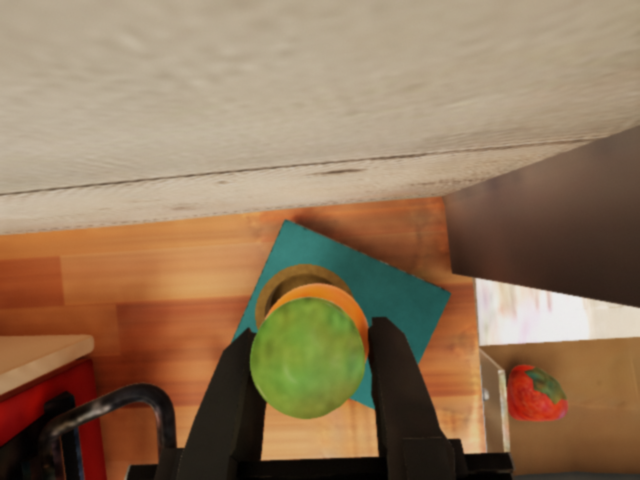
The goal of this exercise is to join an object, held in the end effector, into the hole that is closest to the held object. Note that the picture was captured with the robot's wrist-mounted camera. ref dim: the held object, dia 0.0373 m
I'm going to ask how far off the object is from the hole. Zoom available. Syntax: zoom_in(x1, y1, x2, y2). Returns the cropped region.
zoom_in(220, 170, 480, 430)
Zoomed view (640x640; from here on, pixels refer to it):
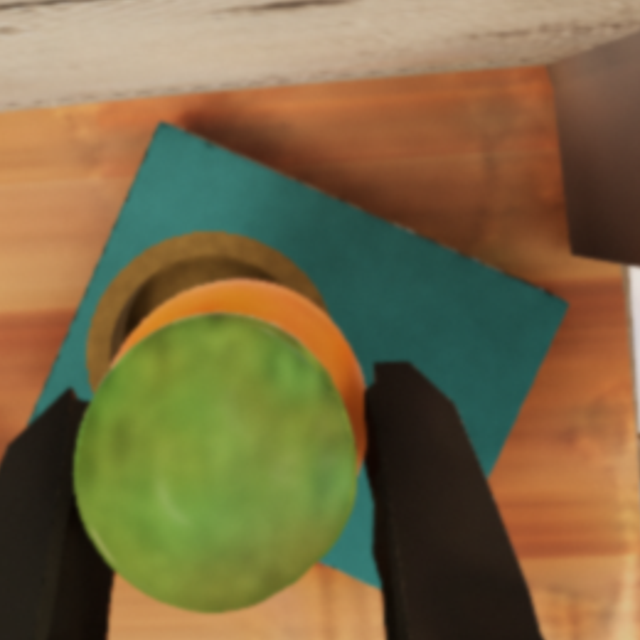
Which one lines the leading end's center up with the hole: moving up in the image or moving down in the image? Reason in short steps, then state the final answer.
Leading end at (242, 397), hole at (210, 356)
Gap along the axis ≈ 41.7 mm
Pushed straight in, it lands at (256, 340)
Its miss has a component of 16.7 px up in the image
Scale that way ≈ 4.89 px/mm
Offset = 16.7 / 4.89 = 3.4 mm
Final answer: Down
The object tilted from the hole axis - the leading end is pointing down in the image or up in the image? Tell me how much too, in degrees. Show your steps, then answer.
Leading end at (242, 397)
30 mm back along its center line: (226, 439)
If it were straight, that would be at (226, 463)
The difference has a component of 23.8 px up in the image
At about 8.06 px/mm, that's 23.8 / 8.06 = 3.0 mm
Its back end leans asin(3.0 / 30) = 6° that way, so its leading end points down in the image
Final answer: 6° down
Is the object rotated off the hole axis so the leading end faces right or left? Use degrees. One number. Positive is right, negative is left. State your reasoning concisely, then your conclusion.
Leading end at (242, 397)
30 mm back along its center line: (226, 439)
If it were straight, that would be at (226, 463)
The difference has a component of 0.3 px left
At about 8.09 px/mm, that's 0.3 / 8.09 = 0.0 mm
Its back end leans asin(0.0 / 30) = 0° that way
Final answer: 0
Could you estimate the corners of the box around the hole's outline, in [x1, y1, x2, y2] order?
[110, 255, 312, 458]
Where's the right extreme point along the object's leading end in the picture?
(361, 399)
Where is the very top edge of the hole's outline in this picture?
(210, 254)
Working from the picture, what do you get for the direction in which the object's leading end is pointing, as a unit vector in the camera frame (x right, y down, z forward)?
[0.07, 0.08, 0.99]
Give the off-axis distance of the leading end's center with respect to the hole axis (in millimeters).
10.0
